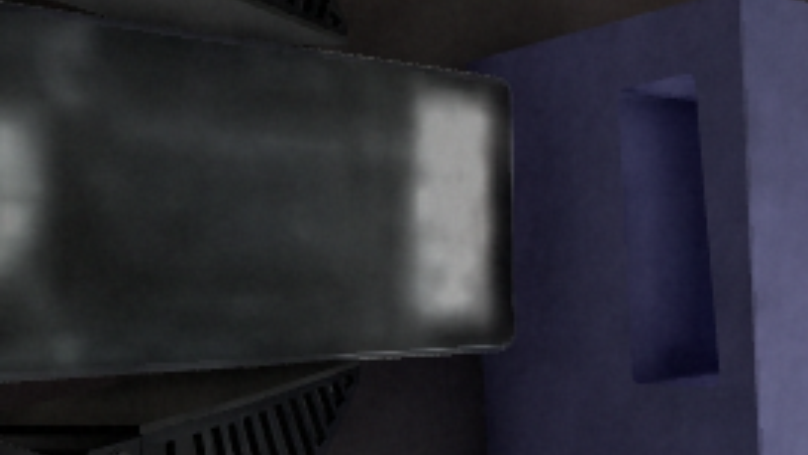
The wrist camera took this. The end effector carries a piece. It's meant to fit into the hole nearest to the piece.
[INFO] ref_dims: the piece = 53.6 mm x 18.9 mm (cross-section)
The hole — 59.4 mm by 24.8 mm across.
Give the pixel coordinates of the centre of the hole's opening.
[667, 233]

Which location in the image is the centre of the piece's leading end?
[492, 215]

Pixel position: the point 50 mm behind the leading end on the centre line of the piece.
[246, 204]

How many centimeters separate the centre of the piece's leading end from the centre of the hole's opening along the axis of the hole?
1.7 cm

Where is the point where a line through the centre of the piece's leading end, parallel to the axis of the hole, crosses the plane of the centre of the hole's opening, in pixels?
[559, 216]

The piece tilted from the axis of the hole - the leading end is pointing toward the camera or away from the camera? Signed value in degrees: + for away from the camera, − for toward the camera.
0

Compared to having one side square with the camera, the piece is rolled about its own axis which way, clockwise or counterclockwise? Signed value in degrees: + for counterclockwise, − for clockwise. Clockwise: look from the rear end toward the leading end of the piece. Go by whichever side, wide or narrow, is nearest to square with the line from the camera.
+1

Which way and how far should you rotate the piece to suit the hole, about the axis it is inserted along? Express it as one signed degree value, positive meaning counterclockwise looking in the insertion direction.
+5°

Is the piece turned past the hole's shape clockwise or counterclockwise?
clockwise

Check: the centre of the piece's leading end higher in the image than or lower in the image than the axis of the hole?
Higher

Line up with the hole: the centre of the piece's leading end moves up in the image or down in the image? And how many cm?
Down, 0.3 cm

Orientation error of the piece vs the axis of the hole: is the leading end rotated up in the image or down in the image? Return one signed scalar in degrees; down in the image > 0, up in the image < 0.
+1

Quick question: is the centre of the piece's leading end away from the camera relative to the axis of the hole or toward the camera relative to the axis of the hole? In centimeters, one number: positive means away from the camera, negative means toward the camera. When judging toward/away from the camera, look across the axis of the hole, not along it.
+3.3

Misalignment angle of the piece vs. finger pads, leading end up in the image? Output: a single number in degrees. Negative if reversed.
-2
